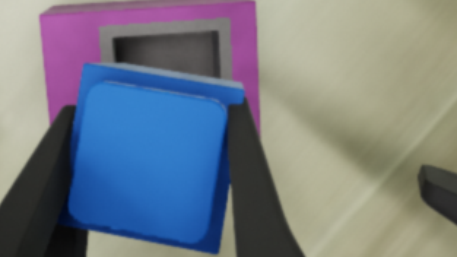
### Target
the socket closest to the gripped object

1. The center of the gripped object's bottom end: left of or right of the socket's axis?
left

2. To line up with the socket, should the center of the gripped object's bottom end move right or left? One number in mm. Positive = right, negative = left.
2

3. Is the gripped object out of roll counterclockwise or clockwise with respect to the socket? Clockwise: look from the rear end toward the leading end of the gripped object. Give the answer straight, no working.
clockwise

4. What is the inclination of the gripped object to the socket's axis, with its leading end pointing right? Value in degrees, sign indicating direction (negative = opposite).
10

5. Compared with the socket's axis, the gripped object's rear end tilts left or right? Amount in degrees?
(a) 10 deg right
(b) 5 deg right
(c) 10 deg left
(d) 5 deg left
c

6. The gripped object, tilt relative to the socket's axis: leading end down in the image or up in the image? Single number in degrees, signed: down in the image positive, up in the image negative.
11

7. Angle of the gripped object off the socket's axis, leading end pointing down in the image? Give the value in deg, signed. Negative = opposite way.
11

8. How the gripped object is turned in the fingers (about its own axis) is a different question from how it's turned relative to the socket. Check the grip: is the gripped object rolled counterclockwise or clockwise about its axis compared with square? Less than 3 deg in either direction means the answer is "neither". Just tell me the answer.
clockwise

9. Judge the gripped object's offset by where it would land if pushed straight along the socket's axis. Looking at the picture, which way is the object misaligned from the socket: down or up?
Down

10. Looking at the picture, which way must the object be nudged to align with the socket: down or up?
Up

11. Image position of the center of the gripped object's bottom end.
(171,133)

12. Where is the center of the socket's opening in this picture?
(168,86)

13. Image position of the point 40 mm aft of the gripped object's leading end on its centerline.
(148,159)

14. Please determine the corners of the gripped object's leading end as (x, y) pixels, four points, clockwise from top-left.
(121,62), (242,82), (223,205), (102,183)

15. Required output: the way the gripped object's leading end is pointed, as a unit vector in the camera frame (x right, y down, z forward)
[0.09, 0.02, 1.00]

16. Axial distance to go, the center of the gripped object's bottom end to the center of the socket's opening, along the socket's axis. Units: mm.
Unclear when looking along the axis: probably 26 to 46 mm. A side view would settle it.

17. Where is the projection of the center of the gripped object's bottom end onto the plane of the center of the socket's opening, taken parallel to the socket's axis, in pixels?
(163,95)
